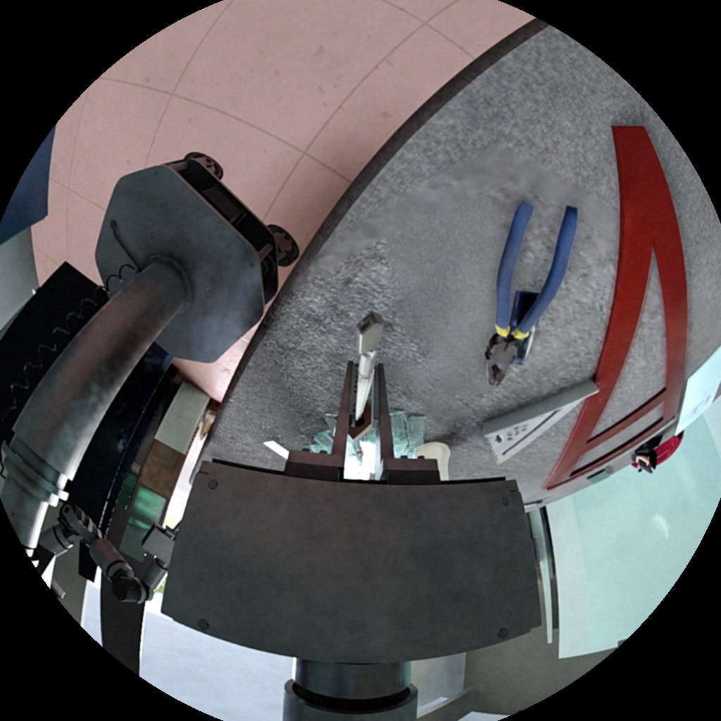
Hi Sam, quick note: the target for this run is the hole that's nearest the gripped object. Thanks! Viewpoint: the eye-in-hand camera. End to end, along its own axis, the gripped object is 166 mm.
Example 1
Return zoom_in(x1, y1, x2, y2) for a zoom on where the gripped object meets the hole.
zoom_in(310, 370, 410, 470)
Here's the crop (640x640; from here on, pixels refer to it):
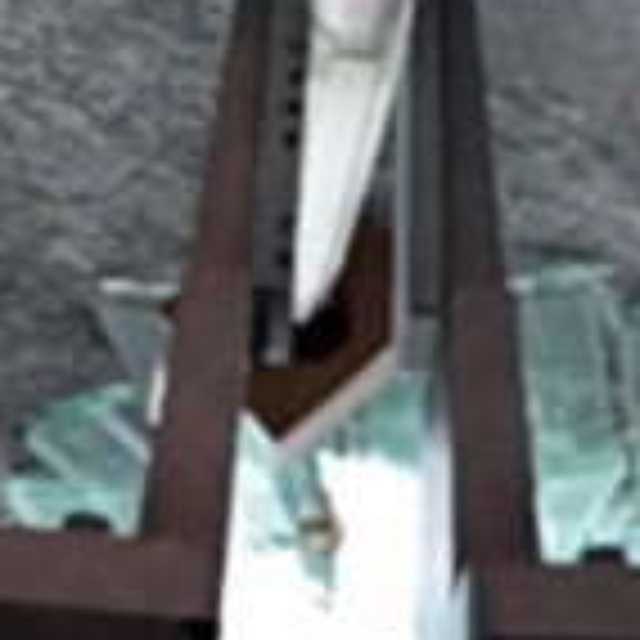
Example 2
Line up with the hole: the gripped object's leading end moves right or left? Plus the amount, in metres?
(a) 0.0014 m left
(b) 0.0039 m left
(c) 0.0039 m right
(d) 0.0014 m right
d
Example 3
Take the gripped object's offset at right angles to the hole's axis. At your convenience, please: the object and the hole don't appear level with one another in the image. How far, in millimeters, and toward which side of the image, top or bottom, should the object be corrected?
Toward the bottom, 2.1 mm
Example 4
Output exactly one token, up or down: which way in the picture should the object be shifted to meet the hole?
down
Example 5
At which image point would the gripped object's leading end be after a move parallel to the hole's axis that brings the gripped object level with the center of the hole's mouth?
(296, 303)
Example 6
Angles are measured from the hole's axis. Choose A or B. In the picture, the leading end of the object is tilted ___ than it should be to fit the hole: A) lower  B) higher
A
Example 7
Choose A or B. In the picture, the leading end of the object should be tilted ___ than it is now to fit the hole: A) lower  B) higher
B
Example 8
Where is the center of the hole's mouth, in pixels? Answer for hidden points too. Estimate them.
(304, 315)
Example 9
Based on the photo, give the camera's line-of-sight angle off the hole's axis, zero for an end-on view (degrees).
9
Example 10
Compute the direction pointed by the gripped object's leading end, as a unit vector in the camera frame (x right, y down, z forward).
[-0.07, 0.46, 0.88]
